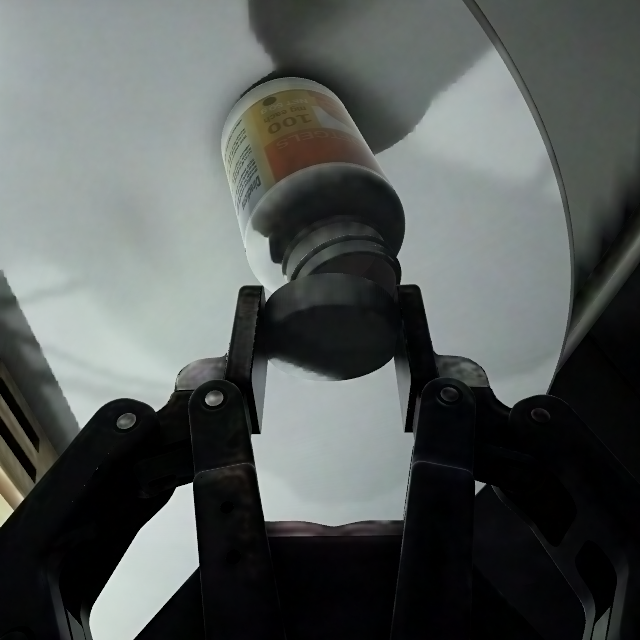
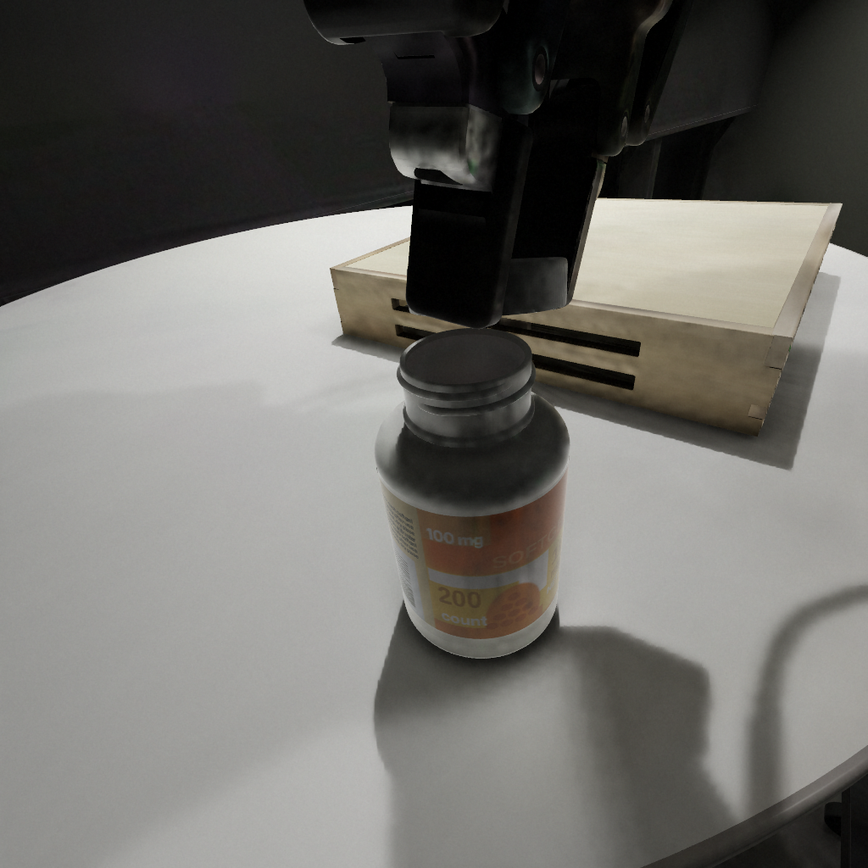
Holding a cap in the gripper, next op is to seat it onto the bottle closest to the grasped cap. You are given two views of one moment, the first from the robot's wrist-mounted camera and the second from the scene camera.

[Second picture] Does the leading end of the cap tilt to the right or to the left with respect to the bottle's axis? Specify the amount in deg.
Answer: 1.2° left
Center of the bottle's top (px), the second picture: (464, 353)
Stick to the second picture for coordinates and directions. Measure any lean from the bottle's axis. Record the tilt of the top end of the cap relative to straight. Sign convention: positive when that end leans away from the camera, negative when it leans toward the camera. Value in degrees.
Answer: 14.5°
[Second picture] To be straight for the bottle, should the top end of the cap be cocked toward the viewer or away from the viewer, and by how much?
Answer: Toward the viewer, 14.5°
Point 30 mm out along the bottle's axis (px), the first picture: (378, 365)
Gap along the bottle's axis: 10 mm
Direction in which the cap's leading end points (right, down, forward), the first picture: [-0.02, -0.80, 0.60]
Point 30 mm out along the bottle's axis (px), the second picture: (457, 233)
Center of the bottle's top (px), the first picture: (349, 293)
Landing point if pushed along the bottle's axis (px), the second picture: (487, 341)
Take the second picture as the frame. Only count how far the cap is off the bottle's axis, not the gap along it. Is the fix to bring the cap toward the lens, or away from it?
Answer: Toward the lens, 7 mm.
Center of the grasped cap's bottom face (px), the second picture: (486, 306)
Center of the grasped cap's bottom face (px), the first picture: (329, 316)
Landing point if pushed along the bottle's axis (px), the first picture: (321, 294)
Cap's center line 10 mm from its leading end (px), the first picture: (330, 344)
